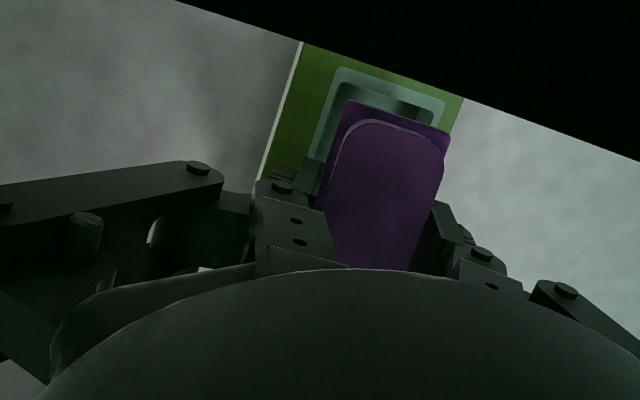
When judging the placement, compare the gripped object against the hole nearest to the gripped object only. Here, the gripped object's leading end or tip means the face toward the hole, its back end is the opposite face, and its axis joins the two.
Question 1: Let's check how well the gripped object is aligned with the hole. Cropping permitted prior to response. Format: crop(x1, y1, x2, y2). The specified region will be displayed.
crop(200, 10, 590, 400)
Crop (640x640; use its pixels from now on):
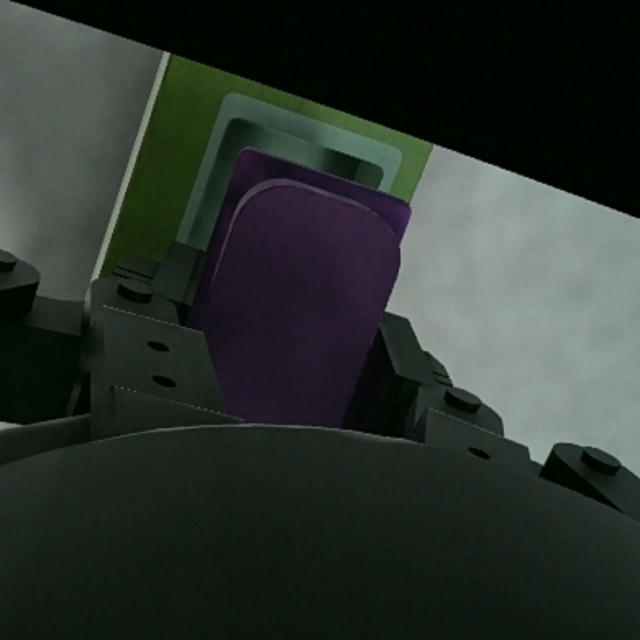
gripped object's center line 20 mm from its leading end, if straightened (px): (277, 365)
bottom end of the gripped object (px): (265, 327)
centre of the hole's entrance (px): (255, 287)

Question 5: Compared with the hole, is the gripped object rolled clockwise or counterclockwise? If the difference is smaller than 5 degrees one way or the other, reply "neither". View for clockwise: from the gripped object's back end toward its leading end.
neither

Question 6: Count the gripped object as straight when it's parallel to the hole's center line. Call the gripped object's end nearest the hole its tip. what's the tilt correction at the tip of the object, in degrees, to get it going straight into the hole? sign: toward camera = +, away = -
+9°

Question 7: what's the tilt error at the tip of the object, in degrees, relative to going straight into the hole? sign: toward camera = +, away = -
-9°
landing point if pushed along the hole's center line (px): (252, 285)

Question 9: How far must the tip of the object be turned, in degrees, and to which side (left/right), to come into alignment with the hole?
2 degrees, left
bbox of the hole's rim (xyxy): [131, 114, 386, 442]
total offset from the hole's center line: 0.7 mm
